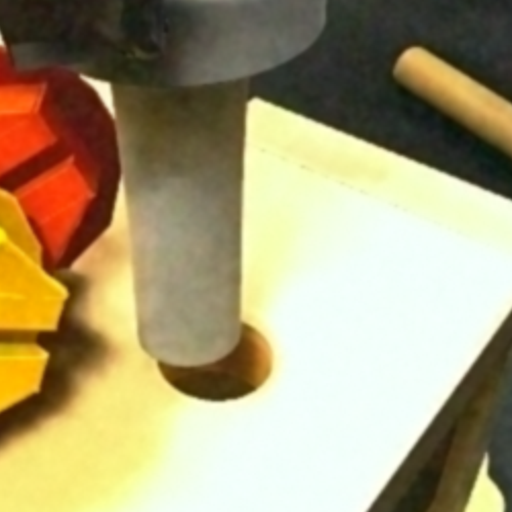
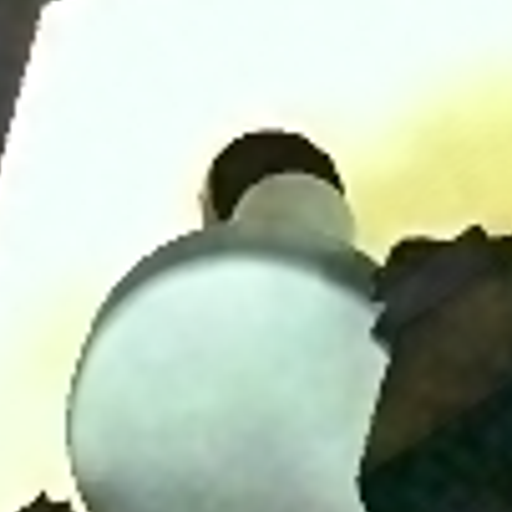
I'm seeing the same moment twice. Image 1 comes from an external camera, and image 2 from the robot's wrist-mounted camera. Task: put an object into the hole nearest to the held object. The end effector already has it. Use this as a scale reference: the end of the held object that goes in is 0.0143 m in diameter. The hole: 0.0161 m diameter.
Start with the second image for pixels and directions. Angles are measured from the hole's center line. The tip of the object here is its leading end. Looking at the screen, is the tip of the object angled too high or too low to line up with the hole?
Too high

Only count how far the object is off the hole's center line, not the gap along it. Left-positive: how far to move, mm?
2.6 mm

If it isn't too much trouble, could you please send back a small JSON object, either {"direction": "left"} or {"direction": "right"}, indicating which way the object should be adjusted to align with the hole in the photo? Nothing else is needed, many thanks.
{"direction": "left"}

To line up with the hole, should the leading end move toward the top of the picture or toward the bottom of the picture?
Up

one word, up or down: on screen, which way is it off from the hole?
down

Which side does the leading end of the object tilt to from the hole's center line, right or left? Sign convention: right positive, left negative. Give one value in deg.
0.8
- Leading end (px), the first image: (189, 335)
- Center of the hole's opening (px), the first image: (215, 356)
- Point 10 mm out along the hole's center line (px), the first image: (218, 304)
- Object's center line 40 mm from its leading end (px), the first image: (178, 63)
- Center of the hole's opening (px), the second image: (272, 202)
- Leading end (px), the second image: (294, 233)
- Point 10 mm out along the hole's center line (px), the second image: (266, 219)
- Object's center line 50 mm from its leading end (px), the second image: (257, 421)
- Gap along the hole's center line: 3.4 mm
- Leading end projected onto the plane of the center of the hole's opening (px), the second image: (296, 227)
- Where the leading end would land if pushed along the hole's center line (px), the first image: (188, 352)

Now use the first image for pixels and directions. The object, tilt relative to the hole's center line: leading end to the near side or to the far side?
Near side

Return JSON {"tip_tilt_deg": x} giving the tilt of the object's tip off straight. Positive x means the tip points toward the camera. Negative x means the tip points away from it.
{"tip_tilt_deg": 6.4}
